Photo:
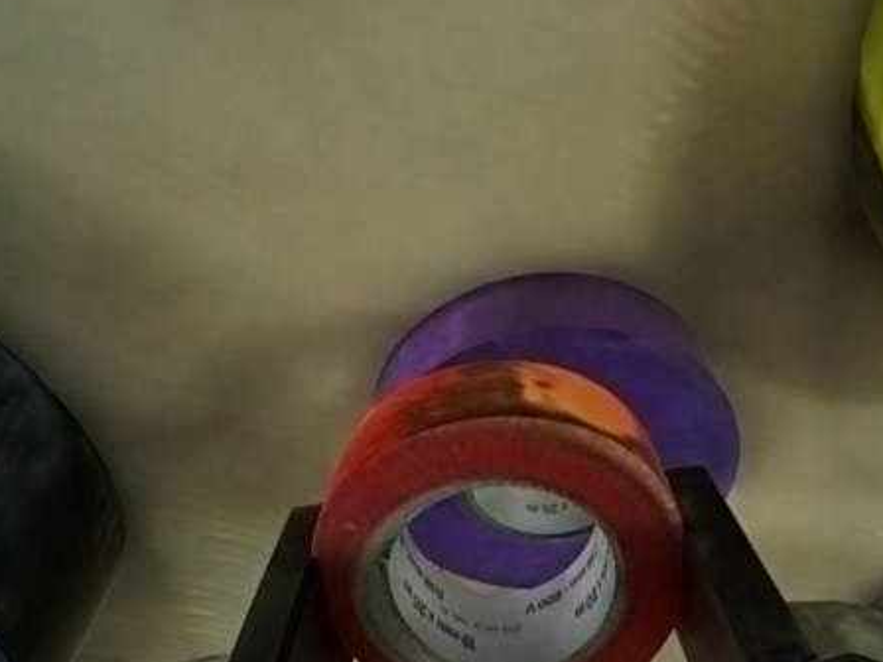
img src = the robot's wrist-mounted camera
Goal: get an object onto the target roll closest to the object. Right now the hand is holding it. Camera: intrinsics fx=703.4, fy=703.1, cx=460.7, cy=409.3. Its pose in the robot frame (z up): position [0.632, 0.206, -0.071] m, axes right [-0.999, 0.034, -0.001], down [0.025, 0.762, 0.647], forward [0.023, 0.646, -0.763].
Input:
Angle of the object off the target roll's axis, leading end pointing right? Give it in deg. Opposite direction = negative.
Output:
-1
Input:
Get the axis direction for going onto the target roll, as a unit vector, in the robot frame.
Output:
[0.00, 0.00, -1.00]
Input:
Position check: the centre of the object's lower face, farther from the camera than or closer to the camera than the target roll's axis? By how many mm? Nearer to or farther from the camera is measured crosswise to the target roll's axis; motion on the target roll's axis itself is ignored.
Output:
closer, 20.1 mm
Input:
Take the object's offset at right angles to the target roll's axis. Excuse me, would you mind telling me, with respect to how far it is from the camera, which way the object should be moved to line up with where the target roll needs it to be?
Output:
Farther from the camera
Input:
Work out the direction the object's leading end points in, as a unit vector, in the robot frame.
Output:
[-0.01, 0.23, -0.97]
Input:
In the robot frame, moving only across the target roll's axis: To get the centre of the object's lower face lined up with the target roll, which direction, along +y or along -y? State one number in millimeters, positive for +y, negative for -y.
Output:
19.1
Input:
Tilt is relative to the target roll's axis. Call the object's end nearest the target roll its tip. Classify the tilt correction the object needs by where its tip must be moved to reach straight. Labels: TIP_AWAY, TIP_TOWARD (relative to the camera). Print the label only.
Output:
TIP_TOWARD
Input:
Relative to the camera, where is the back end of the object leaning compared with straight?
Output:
Toward the camera
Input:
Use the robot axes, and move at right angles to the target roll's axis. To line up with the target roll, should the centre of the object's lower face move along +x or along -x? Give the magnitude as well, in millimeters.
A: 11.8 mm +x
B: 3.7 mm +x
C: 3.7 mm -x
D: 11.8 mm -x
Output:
D
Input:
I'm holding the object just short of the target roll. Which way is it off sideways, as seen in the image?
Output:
Left.
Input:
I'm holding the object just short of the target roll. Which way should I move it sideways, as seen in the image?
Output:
Right.
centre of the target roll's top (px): (553, 482)
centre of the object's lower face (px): (499, 513)
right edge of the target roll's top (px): (744, 465)
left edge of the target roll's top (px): (371, 499)
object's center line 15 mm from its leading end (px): (503, 577)
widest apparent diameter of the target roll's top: 374 px
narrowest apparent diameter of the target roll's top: 262 px
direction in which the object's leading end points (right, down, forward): [0.02, -0.45, 0.89]
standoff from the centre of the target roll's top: 24.5 mm
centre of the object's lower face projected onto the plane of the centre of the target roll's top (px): (494, 411)
